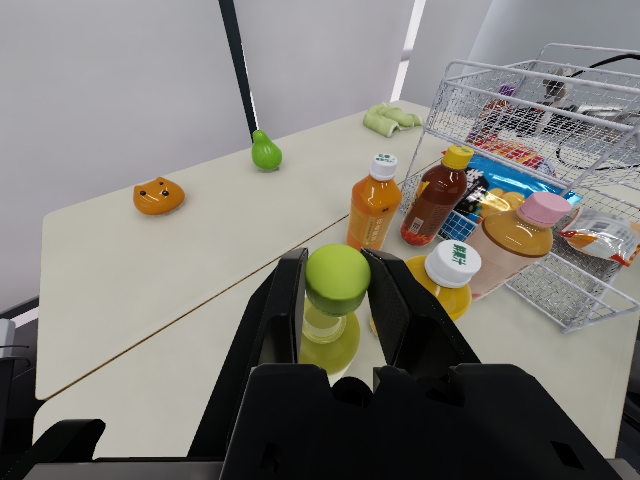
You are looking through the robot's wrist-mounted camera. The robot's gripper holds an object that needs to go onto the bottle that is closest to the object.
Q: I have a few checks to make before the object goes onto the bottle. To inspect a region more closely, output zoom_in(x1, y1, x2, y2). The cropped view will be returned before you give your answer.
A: zoom_in(280, 250, 380, 350)
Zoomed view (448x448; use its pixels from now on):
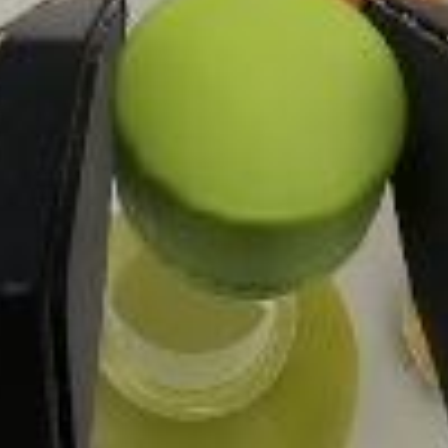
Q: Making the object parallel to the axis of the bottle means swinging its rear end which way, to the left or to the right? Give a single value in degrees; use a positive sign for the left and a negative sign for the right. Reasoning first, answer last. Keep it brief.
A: Bottom at (246, 168)
10 mm back along its center line: (252, 124)
If it were straight, that would be at (251, 123)
The difference has a component of 1.3 px to the right
At about 9.73 px/mm, that's 1.3 / 9.73 = 0.1 mm
Its rear end leans asin(0.1 / 10) = 1° that way, so its bottom points to the left
=> 1
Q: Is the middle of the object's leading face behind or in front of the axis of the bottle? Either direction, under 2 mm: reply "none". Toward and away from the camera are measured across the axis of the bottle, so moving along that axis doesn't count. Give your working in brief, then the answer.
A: Bottom at (246, 168), bottle at (192, 259)
Gap along the axis ≈ 25.8 mm
Pushed straight on, it lands at (235, 257)
Its miss has a component of 6.0 px away from the viewer
Scale that way ≈ 7.34 px/mm
Offset = 6.0 / 7.34 = 0.8 mm
=> none
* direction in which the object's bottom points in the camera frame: [-0.01, 0.64, 0.77]
